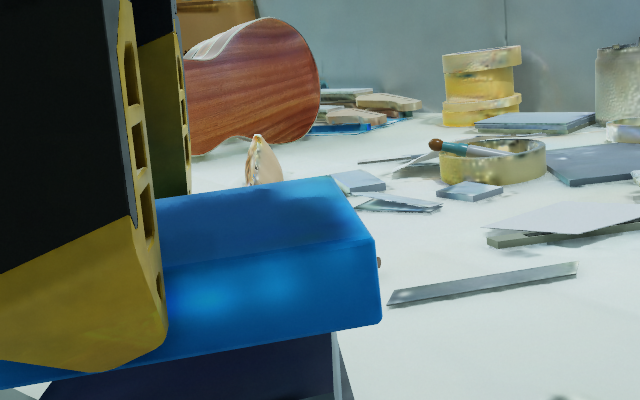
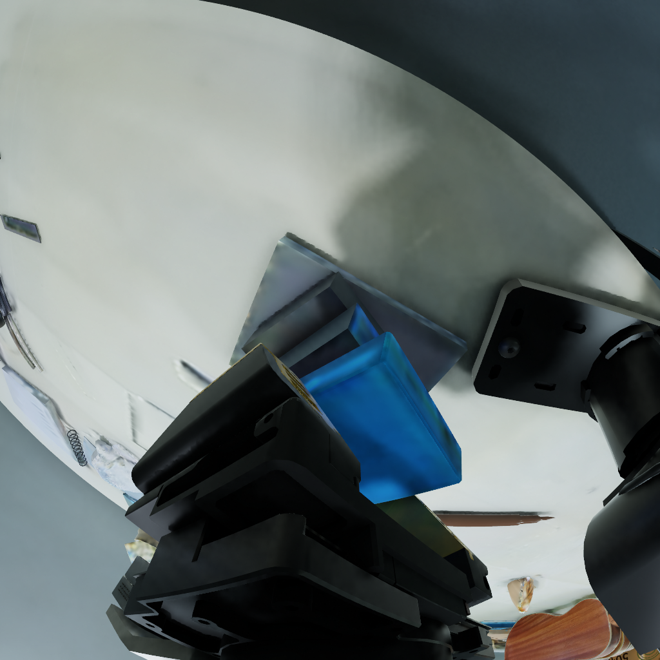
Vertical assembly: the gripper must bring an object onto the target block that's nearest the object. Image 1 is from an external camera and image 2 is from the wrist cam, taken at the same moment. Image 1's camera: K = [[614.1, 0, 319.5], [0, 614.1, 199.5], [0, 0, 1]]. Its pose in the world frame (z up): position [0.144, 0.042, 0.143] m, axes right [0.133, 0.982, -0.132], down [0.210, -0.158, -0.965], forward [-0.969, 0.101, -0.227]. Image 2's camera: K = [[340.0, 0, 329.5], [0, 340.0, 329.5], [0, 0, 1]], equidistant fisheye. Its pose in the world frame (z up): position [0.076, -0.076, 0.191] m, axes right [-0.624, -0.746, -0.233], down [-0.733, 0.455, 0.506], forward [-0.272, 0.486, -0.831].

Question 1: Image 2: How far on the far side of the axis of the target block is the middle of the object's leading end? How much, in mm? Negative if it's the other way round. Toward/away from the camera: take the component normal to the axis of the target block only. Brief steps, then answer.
Image 2: leading end at (338, 432), target block at (330, 415)
Image 1: leading end at (160, 302), target block at (199, 349)
Let g be the gap along the axis, d the offset away from image 2's camera, and s the offset to the right in image 2
s ≈ 5.9 mm
In image 2 it looks 6.5 mm out along the axis: 0.73 g + 0.68 d - 0.02 s = 6.5
In image 1 it looks -7.2 mm across the axis (right is positive): 0.86 d - 0.52 s = -7.2
Solving: g = 13.5 mm, d = -4.8 mm
Answer: -4.8
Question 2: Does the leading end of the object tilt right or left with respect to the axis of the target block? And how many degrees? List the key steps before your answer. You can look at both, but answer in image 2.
Leading end at (338, 432)
10 mm back along its center line: (333, 449)
If it were straight, that would be at (333, 449)
The difference has a component of 0.4 px left
At about 2.31 px/mm, that's 0.4 / 2.31 = 0.2 mm
Its rear end leans asin(0.2 / 10) = 1° that way, so its leading end points right
Answer: Right, 1°
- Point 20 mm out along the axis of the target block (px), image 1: (185, 274)
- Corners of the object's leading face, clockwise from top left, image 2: (223, 413), (388, 329), (470, 446), (308, 491)
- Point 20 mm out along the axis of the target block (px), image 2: (320, 446)
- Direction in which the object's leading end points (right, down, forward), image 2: [0.25, -0.50, 0.83]
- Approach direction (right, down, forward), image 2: [0.23, -0.51, 0.83]
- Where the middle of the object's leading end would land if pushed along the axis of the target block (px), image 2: (344, 412)
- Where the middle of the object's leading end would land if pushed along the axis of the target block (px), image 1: (170, 352)
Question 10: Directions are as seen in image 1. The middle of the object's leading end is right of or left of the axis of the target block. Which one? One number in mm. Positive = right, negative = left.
-7.1
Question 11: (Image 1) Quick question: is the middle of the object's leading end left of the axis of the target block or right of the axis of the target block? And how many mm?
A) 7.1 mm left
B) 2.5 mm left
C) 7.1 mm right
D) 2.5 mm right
A
